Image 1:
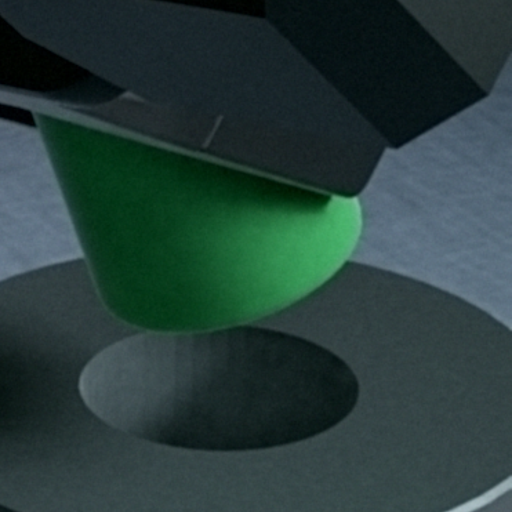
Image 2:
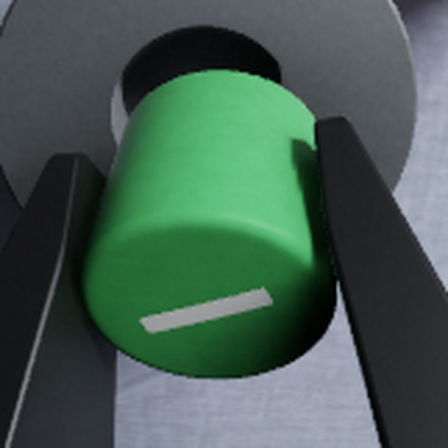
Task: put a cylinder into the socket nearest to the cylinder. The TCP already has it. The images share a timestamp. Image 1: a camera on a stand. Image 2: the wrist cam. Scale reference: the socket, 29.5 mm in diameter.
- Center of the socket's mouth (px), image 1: (219,385)
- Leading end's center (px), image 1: (231,260)
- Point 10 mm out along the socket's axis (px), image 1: (220,300)
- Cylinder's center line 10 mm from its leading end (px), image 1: (204,179)
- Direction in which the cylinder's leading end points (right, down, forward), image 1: [0.33, 0.82, 0.47]
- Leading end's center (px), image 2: (223,153)
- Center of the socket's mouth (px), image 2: (203,116)
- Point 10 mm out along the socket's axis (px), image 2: (204,135)
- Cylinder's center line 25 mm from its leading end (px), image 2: (208,283)
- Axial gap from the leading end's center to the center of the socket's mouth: 15.9 mm
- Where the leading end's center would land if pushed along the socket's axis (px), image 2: (219,120)
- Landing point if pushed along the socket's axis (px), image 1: (227,396)

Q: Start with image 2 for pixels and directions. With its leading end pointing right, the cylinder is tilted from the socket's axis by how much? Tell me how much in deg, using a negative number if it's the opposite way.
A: 7

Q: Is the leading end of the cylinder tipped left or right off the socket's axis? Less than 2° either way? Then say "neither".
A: Right

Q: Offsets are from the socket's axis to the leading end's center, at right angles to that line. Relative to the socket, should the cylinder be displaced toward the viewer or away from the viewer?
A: Toward the viewer

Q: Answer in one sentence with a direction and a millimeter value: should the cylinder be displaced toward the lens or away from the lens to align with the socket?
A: It should be displaced 0.9 mm toward the lens.

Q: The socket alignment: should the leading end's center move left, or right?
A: Left

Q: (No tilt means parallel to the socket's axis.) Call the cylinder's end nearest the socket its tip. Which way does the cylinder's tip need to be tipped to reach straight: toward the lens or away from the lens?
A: Away from the lens, by 17°.

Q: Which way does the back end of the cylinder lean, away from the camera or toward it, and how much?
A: Away from the camera, 17 degrees.

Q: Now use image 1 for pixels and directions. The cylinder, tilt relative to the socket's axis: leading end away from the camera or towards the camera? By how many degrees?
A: Away, 6°

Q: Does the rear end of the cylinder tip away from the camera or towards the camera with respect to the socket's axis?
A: Towards
